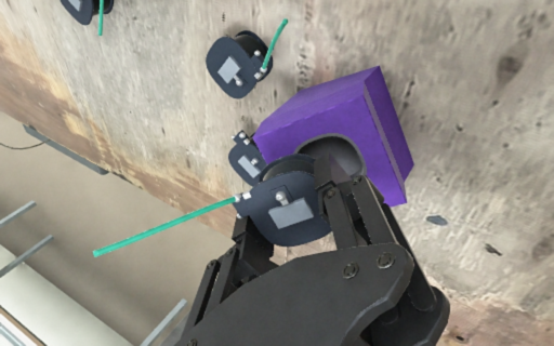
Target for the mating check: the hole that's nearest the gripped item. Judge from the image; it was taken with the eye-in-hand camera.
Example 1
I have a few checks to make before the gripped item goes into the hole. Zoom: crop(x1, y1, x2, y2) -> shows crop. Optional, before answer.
crop(200, 80, 400, 280)
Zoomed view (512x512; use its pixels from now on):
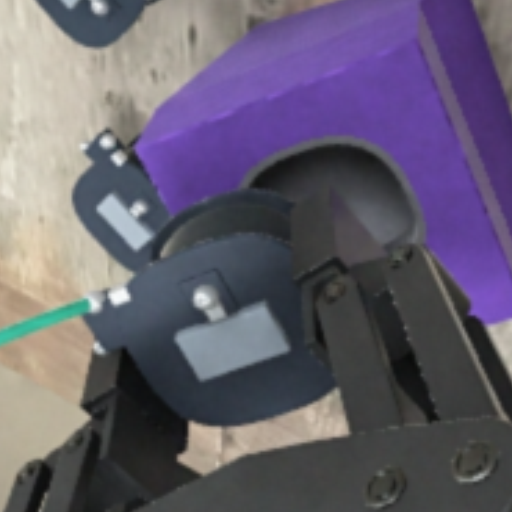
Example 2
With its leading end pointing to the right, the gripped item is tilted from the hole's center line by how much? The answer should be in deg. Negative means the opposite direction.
-4
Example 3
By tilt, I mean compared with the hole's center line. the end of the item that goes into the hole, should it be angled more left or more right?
right
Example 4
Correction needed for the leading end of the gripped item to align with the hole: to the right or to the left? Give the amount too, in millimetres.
right, 13.7 mm
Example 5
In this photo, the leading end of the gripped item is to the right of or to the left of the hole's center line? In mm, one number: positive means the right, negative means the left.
-13.7
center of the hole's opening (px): (329, 222)
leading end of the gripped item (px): (243, 269)
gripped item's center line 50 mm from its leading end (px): (215, 457)
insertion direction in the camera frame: [0.19, -0.50, 0.84]
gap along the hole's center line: 22.1 mm
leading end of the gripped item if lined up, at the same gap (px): (318, 282)
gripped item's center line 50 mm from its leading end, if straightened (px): (187, 459)
